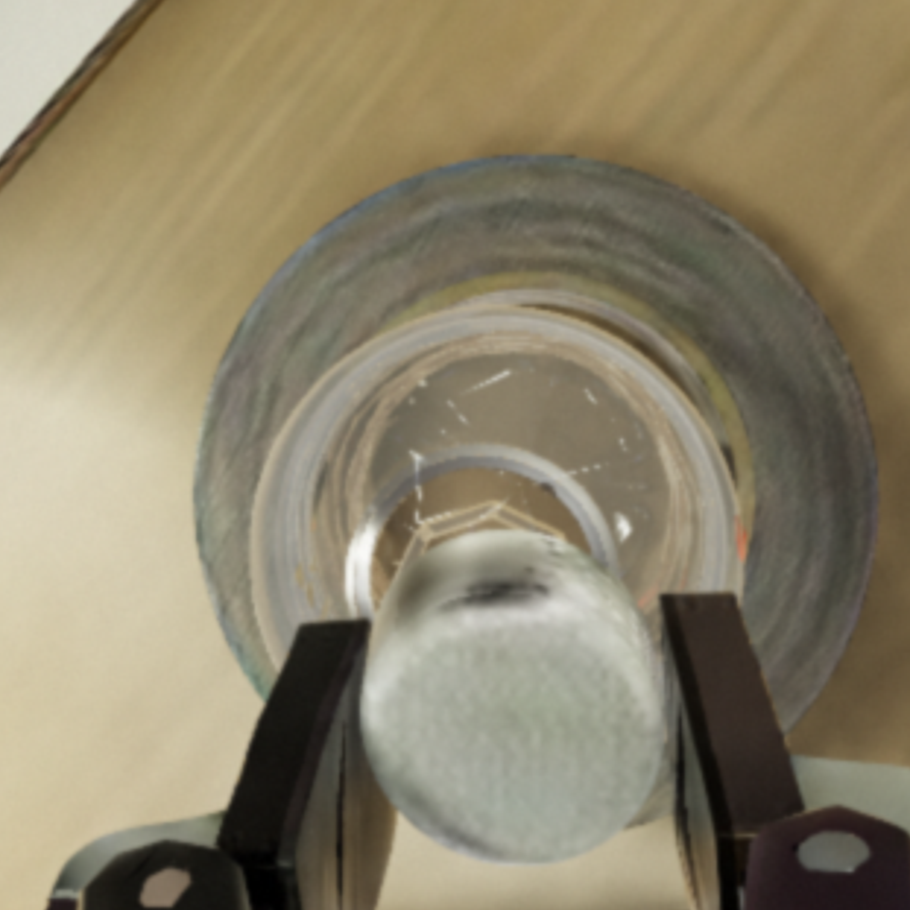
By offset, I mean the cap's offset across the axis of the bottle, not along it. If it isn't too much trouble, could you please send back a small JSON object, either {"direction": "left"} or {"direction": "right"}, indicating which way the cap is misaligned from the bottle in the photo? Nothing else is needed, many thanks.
{"direction": "right"}
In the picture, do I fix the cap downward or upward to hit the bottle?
Fix it upward in the picture.
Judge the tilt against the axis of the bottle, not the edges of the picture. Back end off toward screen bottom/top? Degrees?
Toward screen bottom, 20°
